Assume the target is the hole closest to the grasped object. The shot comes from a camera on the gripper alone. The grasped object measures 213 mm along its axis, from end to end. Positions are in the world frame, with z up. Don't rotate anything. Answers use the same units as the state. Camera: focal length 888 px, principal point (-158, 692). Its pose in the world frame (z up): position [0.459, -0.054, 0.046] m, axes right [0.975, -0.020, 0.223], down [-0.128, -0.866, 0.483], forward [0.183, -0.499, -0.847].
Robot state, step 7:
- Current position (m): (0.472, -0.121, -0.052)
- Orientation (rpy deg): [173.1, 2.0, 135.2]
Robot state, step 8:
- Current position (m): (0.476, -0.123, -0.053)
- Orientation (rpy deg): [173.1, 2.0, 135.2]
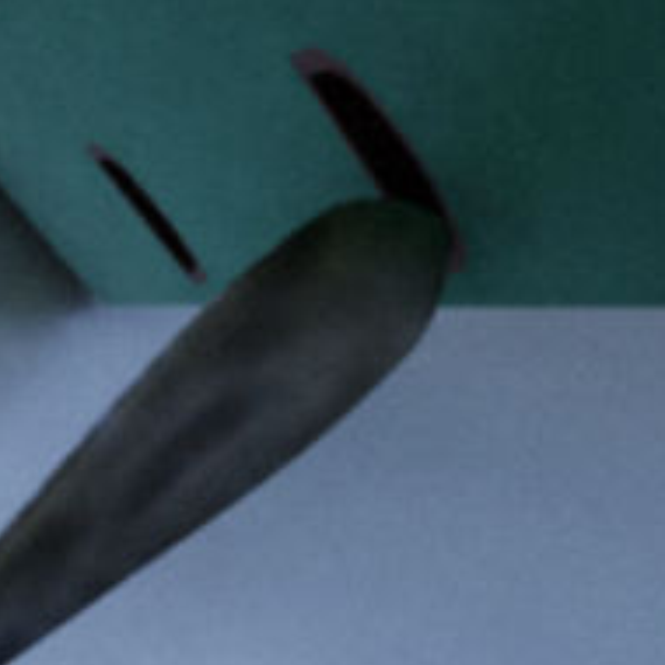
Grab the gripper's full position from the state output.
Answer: (0.476, -0.123, -0.053)
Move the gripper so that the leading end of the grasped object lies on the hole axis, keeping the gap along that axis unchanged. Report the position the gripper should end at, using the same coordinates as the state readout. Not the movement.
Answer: (0.472, -0.119, -0.059)
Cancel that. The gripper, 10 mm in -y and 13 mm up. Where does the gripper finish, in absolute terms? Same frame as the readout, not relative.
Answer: (0.476, -0.133, -0.040)
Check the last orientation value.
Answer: [173.1, 2.0, 135.2]
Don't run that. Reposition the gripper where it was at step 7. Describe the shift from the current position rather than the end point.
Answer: (-0.004, 0.002, 0.001)
